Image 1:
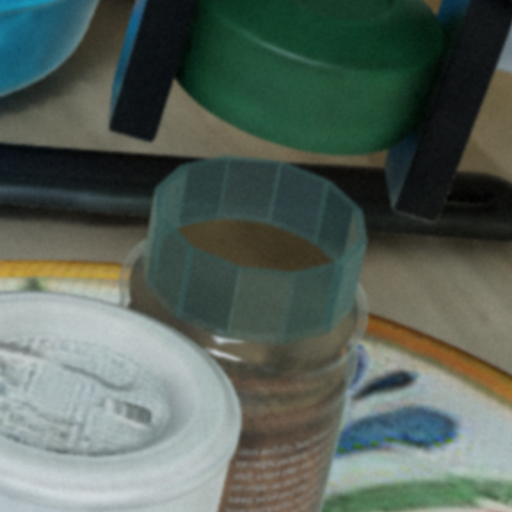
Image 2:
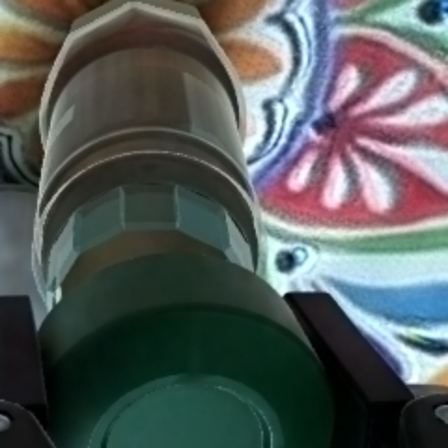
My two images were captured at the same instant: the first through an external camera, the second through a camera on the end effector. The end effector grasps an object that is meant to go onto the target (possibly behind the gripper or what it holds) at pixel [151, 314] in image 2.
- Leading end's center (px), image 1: (290, 85)
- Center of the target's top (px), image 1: (262, 213)
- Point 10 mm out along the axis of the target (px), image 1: (272, 160)
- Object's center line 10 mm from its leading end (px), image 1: (308, 30)
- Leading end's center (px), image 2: (164, 372)
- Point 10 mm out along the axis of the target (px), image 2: (153, 349)
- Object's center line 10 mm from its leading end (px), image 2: (175, 413)
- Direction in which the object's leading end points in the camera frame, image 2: [0.00, -0.48, 0.88]
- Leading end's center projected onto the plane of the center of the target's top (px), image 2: (158, 292)
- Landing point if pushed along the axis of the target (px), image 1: (267, 200)
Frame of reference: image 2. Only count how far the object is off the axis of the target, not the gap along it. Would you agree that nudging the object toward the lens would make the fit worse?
Yes
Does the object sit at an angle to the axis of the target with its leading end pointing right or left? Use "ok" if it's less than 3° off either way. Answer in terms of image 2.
Left
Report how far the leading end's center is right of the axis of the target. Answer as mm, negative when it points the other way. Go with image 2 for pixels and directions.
1
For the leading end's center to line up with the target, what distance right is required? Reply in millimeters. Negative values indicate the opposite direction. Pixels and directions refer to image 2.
-1
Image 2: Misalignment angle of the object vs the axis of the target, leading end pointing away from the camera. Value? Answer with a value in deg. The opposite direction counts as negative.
1
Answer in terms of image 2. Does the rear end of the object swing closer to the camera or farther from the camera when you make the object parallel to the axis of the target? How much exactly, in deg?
1° farther
